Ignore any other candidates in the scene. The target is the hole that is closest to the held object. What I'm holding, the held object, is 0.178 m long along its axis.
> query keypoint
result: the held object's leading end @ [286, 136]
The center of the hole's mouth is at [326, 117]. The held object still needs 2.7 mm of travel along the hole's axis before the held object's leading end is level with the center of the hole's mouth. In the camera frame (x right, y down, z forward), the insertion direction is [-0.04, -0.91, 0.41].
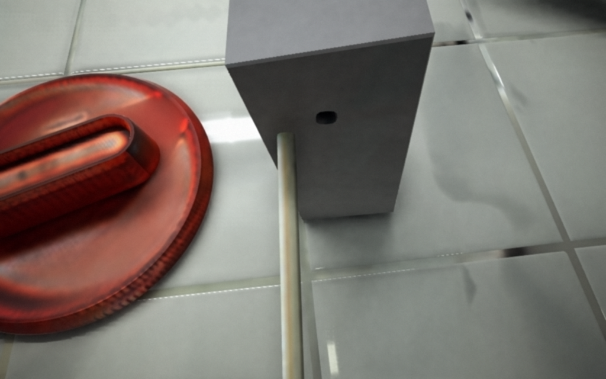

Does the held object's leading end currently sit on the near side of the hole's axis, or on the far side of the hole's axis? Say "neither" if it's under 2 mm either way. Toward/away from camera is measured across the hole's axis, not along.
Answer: far side
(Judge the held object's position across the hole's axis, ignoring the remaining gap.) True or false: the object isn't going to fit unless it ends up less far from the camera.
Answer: True
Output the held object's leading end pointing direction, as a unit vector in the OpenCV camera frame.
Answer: [-0.04, -0.94, 0.35]
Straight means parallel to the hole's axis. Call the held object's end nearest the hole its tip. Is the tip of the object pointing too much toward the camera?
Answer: Yes
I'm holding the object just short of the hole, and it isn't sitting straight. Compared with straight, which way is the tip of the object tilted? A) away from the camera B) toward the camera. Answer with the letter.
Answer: B
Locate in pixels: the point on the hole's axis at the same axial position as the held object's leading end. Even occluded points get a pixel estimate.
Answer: [327, 127]
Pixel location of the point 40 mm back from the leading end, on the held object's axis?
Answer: [291, 318]
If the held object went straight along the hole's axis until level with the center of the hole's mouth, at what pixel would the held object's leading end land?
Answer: [286, 127]
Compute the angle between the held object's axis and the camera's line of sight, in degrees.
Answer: 60.9°
